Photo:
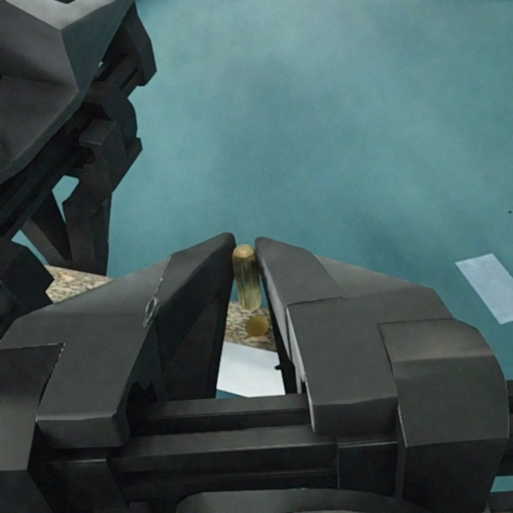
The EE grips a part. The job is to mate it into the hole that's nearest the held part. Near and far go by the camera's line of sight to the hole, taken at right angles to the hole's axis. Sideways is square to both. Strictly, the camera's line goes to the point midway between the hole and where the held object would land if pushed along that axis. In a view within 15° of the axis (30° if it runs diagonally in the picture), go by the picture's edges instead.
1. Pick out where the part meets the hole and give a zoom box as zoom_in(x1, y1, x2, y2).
zoom_in(170, 240, 330, 400)
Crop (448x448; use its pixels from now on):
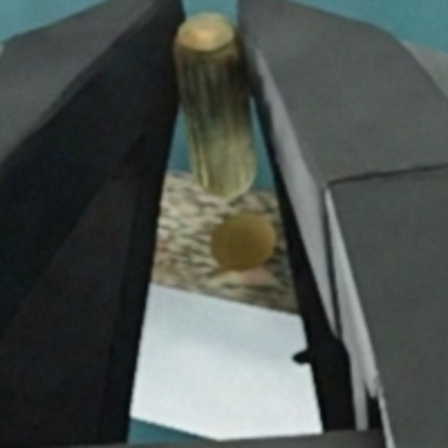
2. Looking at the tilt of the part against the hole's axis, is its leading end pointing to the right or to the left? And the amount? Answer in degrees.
10° left
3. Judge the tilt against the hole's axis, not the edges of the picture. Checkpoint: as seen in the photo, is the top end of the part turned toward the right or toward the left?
right
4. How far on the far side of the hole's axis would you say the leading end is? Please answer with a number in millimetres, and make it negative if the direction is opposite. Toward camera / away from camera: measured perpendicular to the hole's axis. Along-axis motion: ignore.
6.4
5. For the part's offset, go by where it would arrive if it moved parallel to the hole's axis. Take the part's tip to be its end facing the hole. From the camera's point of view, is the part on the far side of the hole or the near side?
The far side
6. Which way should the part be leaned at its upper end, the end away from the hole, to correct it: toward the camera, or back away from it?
Toward the camera
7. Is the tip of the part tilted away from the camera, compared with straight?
No
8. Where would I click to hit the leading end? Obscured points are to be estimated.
(226, 180)
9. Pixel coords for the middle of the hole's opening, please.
(242, 242)
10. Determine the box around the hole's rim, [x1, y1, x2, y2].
[209, 213, 275, 272]
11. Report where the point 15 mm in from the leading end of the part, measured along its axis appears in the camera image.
(214, 93)
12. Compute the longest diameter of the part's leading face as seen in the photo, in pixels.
60
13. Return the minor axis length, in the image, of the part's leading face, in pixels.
45
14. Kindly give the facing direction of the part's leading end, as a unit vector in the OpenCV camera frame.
[0.08, 0.72, 0.68]
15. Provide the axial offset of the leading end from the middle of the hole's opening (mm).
3.9
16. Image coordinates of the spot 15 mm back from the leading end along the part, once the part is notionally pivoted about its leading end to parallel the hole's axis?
(196, 110)
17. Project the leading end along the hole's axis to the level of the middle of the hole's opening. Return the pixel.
(233, 197)
